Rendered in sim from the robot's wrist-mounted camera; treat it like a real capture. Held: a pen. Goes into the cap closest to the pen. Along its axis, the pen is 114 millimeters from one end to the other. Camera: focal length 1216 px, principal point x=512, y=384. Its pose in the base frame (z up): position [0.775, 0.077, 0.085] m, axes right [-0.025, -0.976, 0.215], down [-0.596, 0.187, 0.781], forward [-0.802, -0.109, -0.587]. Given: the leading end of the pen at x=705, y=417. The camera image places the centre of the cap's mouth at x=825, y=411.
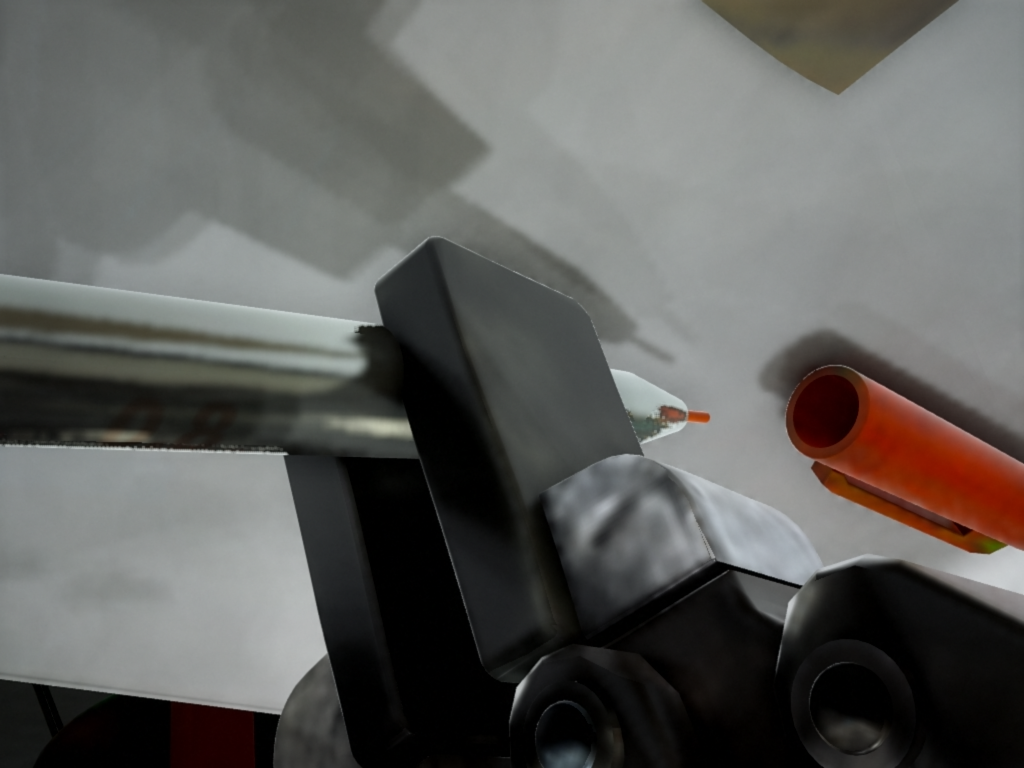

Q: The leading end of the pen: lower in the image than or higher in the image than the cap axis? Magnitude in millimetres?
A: Lower, 7.0 mm
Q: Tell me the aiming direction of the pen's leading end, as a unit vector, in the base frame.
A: [-0.69, -0.66, -0.30]
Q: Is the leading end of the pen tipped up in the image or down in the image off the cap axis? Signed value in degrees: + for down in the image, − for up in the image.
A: -8
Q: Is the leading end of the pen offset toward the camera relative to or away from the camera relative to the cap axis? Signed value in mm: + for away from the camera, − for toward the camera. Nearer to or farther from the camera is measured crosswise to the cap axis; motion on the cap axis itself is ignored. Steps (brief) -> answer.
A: Leading end at x=705, y=417, cap at x=825, y=411
Gap along the axis ≈ 14.9 mm
Pushed straight in, it lands at x=777, y=449
Its miss has a component of 27.0 px away from the camera
Scale that way ≈ 6.34 px/mm
Offset = 27.0 / 6.34 = 4.3 mm
So: 4.3
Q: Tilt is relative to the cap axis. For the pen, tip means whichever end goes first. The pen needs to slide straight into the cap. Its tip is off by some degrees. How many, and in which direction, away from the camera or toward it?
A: 16 degrees, away from the camera.
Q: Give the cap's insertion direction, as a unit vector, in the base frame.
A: [-0.69, -0.72, 0.01]
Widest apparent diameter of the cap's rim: 77 px
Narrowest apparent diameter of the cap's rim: 62 px
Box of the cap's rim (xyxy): [792, 374, 859, 447]
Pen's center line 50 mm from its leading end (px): x=441, y=396
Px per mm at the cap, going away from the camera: 6.5
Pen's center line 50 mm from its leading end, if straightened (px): x=379, y=274
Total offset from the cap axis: 8.2 mm
